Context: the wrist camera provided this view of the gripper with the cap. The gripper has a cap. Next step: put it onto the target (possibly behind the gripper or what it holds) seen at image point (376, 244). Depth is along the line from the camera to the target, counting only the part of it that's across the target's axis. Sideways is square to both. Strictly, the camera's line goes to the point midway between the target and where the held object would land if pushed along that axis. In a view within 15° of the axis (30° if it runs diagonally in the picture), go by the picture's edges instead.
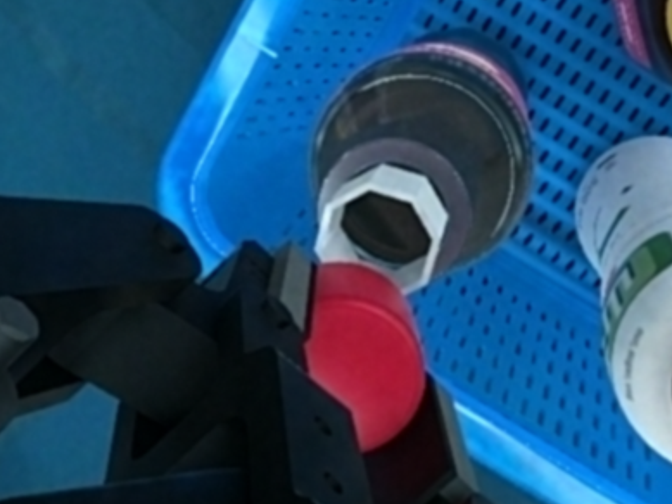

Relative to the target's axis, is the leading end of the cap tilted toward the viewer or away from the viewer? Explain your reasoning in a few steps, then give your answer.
Leading end at (338, 335)
20 mm back along its center line: (339, 380)
If it were straight, that would be at (315, 379)
The difference has a component of 9.9 px toward the viewer
At about 5.24 px/mm, that's 9.9 / 5.24 = 1.9 mm
Its rear end leans asin(1.9 / 20) = 5° that way, so its leading end points away from the viewer
So: Away

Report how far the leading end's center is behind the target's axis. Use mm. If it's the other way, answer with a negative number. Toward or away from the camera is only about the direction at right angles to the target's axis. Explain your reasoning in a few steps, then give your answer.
Leading end at (338, 335), target at (376, 244)
Gap along the axis ≈ 5.8 mm
Pushed straight on, it lands at (343, 324)
Its miss has a component of 86.1 px away from the viewer
Scale that way ≈ 4.73 px/mm
Offset = 86.1 / 4.73 = 18.2 mm
So: 18.2

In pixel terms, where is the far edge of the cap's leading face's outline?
(305, 400)

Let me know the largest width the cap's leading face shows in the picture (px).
156

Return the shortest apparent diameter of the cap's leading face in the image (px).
144

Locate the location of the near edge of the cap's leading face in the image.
(372, 268)

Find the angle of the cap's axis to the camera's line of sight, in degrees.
22

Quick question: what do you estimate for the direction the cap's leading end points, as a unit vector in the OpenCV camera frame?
[-0.05, -0.23, 0.97]
